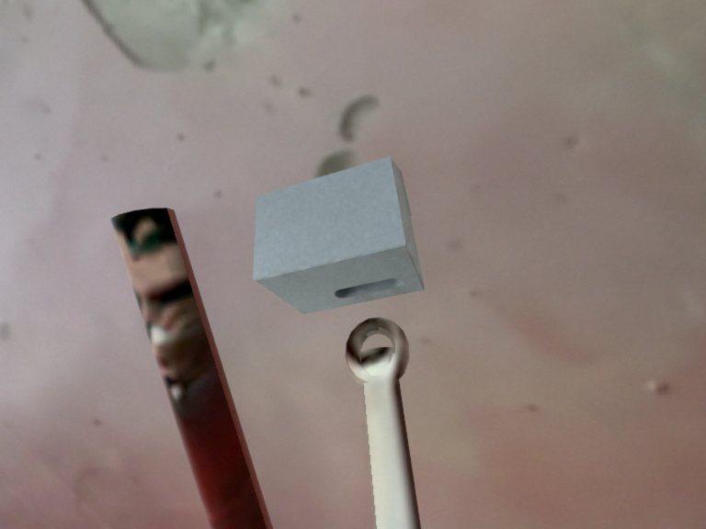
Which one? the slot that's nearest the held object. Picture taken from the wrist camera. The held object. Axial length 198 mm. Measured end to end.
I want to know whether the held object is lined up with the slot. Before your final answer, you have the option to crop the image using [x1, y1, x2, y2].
[150, 149, 530, 529]
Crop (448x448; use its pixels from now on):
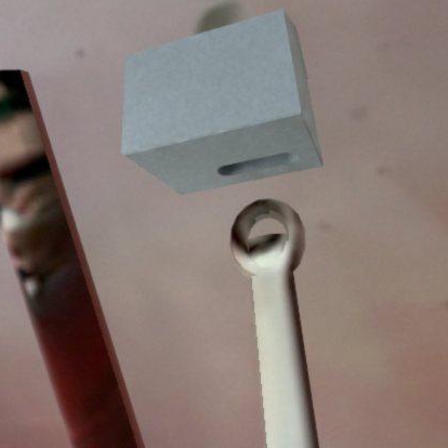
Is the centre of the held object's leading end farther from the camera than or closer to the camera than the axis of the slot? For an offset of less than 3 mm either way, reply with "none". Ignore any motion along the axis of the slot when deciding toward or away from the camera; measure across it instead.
Farther
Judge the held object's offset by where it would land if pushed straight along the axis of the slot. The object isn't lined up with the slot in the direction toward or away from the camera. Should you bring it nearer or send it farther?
Nearer
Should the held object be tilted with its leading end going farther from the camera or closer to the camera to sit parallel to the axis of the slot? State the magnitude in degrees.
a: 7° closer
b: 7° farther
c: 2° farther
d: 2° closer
a
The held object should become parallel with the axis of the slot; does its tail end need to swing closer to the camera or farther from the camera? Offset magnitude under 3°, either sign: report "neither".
Farther
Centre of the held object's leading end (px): (261, 198)
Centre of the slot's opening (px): (257, 164)
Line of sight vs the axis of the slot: 66°
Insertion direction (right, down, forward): [-0.09, -0.88, 0.46]
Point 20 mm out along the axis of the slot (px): (263, 220)
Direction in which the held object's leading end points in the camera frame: [-0.07, -0.82, 0.57]
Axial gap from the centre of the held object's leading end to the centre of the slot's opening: 10.0 mm
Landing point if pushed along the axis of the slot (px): (258, 172)
